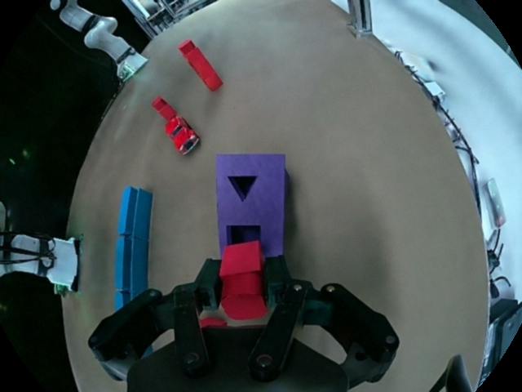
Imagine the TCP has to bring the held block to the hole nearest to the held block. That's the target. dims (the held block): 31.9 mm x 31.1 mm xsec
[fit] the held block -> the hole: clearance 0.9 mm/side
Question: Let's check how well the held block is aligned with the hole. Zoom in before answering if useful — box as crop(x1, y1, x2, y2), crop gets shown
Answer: crop(170, 180, 320, 330)
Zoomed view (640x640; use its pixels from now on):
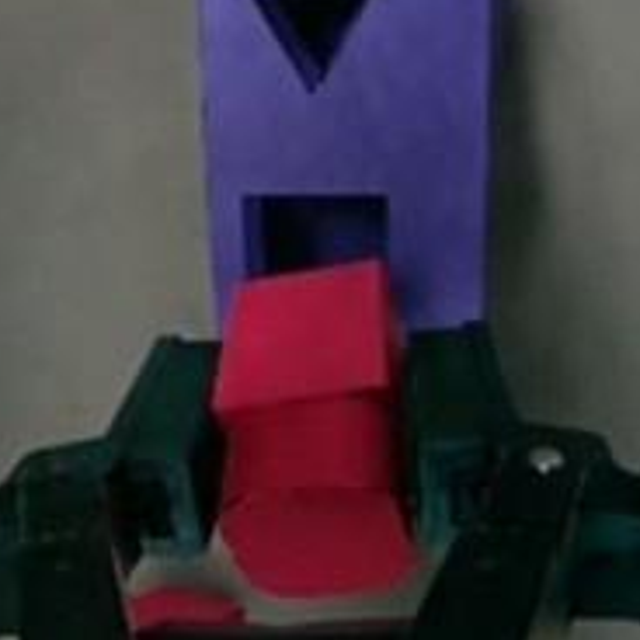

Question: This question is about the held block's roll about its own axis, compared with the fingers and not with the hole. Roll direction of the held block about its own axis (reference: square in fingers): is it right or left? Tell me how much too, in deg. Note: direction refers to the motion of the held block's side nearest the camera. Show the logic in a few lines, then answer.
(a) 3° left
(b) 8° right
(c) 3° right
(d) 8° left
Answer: Across its leading end, its midline runs from (255, 341) to (396, 318)
Square in the fingers, that would run from (252, 333) to (398, 326)
So it's rolled about 8° left
Answer: d

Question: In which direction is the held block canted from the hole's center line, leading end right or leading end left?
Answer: left

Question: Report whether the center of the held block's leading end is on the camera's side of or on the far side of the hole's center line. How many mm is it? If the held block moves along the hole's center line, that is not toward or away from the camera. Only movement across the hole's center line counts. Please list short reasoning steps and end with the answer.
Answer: Leading end at (325, 330), hole at (316, 265)
Gap along the axis ≈ 14.8 mm
Pushed straight in, it lands at (327, 302)
Its miss has a component of 35.2 px away from the camera
Scale that way ≈ 3.99 px/mm
Offset = 35.2 / 3.99 = 8.8 mm
Answer: 8.8 mm to the far side

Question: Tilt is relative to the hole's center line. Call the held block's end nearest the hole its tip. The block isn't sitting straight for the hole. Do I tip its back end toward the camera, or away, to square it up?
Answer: Toward

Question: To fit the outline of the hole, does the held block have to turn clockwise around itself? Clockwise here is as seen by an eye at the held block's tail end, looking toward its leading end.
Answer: yes

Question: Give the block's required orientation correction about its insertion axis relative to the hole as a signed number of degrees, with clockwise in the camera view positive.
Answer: 12°
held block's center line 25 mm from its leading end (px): (322, 409)
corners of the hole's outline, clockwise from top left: (241, 194), (389, 194), (389, 331), (248, 330)
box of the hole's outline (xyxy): [241, 194, 389, 331]
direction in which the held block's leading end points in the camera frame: [-0.04, -0.35, 0.94]
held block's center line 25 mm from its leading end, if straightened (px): (319, 389)
